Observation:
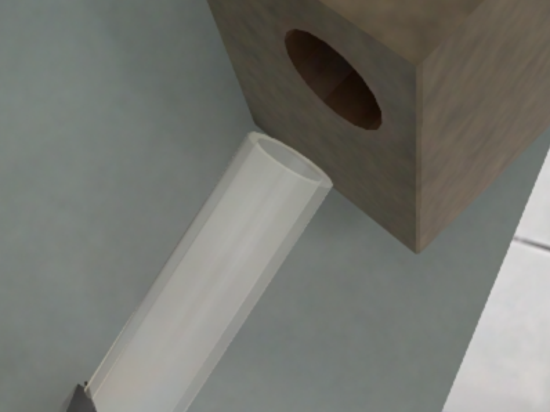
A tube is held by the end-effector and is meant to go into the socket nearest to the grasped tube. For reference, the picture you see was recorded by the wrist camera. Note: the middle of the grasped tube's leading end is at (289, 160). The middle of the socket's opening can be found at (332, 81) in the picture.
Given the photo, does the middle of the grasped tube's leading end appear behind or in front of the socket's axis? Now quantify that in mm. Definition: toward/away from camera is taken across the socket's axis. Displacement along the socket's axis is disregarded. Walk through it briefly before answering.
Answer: Leading end at (289, 160), socket at (332, 81)
Gap along the axis ≈ 7.8 mm
Pushed straight in, it lands at (333, 116)
Its miss has a component of 24.1 px away from the viewer
Scale that way ≈ 2.66 px/mm
Offset = 24.1 / 2.66 = 9.1 mm
Answer: 9.1 mm behind
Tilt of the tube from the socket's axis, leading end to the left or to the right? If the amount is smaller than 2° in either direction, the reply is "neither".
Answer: Left
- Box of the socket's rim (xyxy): [284, 29, 381, 130]
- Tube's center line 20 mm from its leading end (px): (206, 290)
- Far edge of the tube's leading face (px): (281, 167)
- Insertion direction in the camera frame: [0.71, -0.71, -0.05]
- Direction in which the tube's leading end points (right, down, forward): [0.54, -0.84, -0.07]
